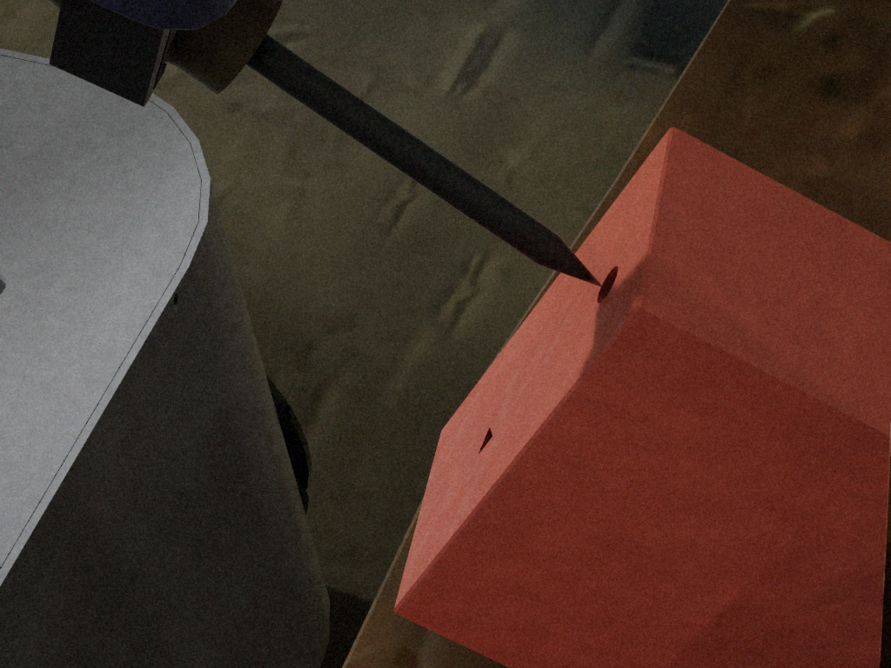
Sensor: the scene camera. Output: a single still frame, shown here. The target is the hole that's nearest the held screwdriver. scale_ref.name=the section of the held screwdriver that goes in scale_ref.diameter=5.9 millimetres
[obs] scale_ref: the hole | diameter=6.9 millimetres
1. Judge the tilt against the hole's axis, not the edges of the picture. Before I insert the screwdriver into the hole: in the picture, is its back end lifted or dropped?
Lifted
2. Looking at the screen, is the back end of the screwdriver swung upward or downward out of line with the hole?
upward
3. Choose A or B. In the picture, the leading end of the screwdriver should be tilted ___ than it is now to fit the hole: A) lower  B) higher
B
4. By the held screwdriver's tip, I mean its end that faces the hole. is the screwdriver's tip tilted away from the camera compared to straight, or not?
yes
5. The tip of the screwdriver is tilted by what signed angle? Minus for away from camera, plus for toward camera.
-6.5°
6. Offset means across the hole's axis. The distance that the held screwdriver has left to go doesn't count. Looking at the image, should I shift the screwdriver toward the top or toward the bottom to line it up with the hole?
Shift it toward the top of the image.
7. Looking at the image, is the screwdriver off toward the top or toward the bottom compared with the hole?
It's off toward the bottom of the image.
